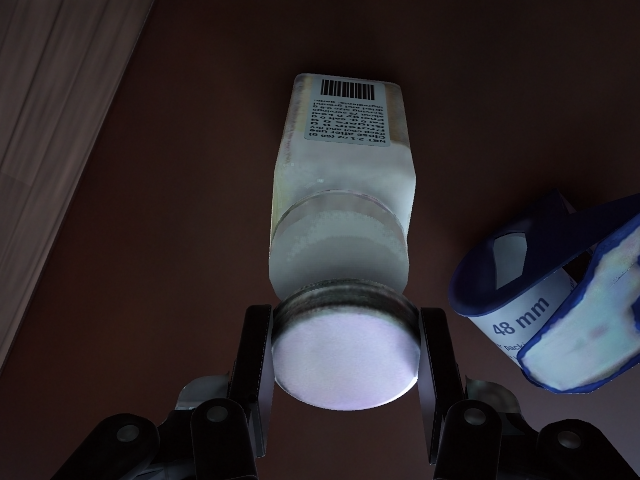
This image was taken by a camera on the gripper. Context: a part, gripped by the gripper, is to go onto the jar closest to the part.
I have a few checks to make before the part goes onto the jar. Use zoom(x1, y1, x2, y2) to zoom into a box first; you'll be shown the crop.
zoom(190, 130, 530, 470)
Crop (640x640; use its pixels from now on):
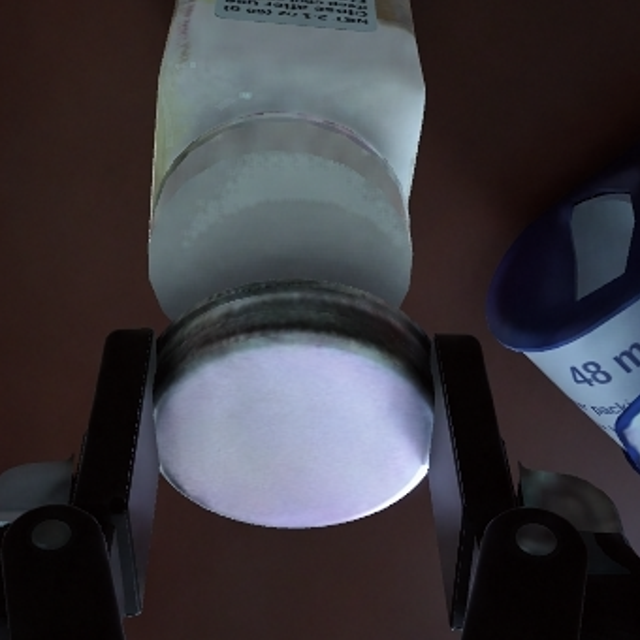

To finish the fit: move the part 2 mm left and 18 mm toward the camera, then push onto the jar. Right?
Not yet. Swing the part's back end 8.3° toward the camera, pivoting on its leading end. Then make that move, and slide it straight on.

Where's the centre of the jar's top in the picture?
(279, 266)

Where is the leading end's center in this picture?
(293, 385)

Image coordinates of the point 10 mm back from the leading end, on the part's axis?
(293, 436)

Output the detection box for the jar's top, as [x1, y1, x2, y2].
[147, 150, 413, 371]

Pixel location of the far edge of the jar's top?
(277, 371)

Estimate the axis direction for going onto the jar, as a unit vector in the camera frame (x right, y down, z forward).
[0.04, -0.52, 0.85]

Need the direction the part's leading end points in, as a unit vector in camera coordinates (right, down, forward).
[0.03, -0.64, 0.77]

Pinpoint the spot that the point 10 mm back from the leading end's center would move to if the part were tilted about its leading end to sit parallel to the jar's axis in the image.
(292, 429)

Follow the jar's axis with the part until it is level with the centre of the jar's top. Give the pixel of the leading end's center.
(293, 365)
